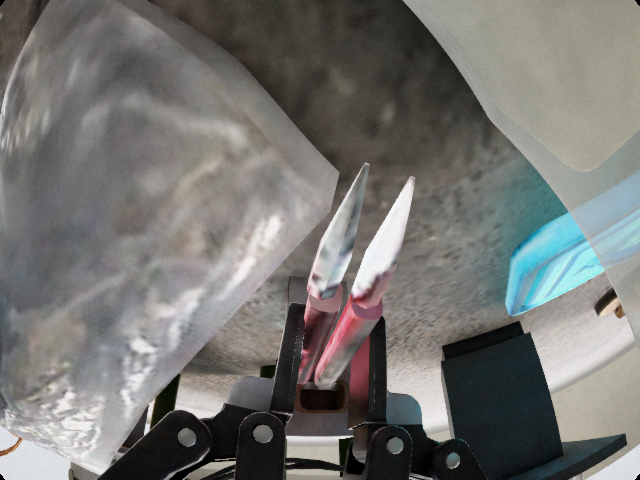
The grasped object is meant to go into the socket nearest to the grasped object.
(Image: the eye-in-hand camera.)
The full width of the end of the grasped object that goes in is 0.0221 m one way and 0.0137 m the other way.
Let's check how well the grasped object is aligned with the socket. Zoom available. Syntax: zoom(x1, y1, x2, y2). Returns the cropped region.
zoom(250, 270, 420, 440)
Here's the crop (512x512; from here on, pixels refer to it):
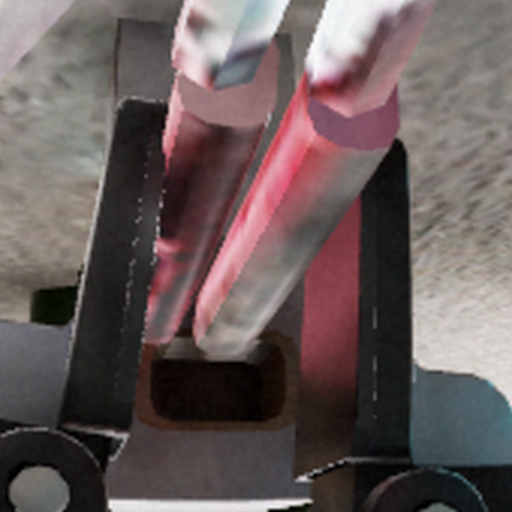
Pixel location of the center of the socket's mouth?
(219, 379)
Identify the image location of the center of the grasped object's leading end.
(189, 312)
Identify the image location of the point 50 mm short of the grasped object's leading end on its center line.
(262, 152)
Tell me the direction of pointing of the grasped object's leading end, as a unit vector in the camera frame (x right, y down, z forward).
[-0.19, 0.75, 0.64]
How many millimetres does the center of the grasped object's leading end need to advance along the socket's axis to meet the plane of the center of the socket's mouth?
12.4 mm
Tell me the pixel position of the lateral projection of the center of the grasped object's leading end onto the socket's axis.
(233, 364)
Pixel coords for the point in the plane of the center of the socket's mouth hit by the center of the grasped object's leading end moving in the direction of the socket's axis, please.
(178, 330)
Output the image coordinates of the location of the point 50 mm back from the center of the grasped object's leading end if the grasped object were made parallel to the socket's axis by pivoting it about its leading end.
(260, 185)
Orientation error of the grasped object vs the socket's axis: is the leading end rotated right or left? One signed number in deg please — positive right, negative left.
-0.5
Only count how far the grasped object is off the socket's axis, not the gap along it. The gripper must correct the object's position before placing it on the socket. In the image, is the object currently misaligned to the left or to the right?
To the left
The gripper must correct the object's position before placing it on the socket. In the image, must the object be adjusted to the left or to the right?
To the right
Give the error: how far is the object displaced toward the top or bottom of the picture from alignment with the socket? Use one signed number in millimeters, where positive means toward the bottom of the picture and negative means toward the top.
-8.7 mm
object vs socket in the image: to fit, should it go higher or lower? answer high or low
low
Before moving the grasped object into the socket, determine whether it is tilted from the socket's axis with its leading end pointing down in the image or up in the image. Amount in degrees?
down, 5.0°
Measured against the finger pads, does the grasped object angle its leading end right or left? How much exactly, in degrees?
left, 0.4°
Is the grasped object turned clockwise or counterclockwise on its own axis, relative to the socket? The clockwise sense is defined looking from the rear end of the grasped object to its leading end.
clockwise
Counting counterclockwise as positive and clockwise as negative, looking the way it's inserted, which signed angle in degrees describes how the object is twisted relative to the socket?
-6.9°
